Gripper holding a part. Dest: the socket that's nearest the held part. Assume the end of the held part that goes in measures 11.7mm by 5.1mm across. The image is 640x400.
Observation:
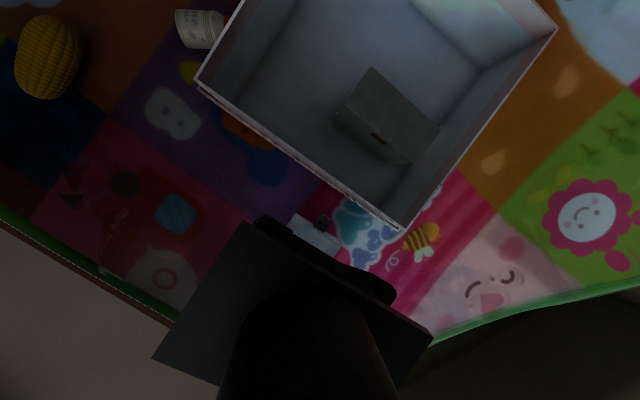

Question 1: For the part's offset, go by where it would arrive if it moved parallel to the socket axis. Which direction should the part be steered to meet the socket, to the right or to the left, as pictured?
It should be steered to the left.
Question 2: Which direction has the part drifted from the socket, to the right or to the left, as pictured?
It has drifted to the right.
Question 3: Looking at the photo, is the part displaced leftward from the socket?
No
